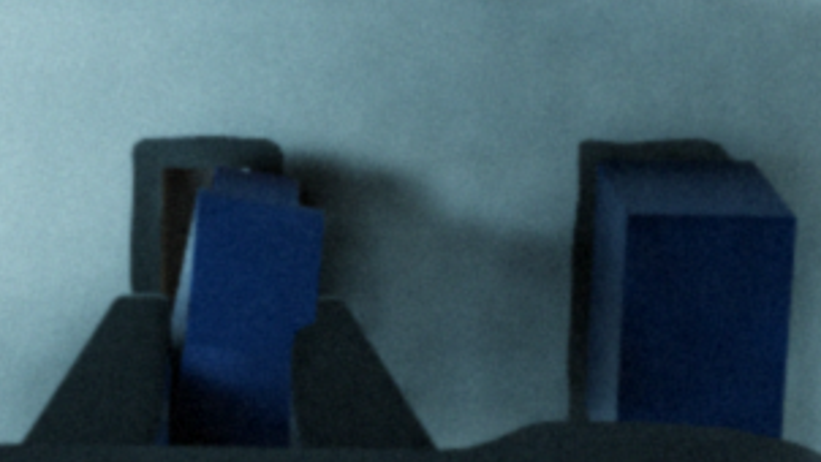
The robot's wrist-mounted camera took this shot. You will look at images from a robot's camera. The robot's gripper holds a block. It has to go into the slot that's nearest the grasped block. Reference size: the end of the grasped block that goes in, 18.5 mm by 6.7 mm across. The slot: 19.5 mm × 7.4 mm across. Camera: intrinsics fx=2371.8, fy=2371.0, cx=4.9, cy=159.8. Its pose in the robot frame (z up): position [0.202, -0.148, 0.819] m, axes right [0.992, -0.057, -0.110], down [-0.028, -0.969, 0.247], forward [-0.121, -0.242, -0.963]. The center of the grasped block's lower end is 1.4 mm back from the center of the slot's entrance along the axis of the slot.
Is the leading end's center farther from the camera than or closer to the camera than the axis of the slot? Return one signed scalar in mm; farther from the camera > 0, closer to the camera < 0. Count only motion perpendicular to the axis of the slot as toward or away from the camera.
-1.1
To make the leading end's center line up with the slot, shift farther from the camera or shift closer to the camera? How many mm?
1.1 mm farther
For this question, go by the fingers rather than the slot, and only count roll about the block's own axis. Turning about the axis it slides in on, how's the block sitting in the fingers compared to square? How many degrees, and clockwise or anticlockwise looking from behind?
11 degrees clockwise
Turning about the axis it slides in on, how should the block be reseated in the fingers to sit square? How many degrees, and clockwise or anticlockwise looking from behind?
11 degrees anticlockwise
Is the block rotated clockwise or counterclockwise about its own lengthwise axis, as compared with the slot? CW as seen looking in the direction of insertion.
Clockwise
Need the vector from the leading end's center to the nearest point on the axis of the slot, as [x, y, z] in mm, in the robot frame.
[-2.4, -0.8, 0.0]
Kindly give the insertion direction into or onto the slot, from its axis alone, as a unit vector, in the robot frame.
[0.00, 0.00, -1.00]
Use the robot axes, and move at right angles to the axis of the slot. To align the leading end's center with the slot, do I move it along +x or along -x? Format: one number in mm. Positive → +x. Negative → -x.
-2.4
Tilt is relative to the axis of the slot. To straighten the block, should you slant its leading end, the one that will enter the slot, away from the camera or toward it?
away
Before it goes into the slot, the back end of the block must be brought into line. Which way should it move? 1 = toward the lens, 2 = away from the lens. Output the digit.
1
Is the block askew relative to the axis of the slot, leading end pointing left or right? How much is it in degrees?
1 degree left
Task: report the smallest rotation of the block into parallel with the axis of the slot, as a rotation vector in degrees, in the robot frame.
[-6, -1, 0]
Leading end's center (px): (234, 276)
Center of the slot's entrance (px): (205, 281)
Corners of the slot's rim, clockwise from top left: (160, 166), (252, 167), (249, 394), (160, 392)
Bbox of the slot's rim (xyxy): [160, 166, 252, 394]
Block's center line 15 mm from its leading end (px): (234, 353)
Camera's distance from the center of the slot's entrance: 19.6 cm
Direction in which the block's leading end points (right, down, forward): [0.09, -0.34, 0.94]
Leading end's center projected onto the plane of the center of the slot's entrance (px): (235, 271)
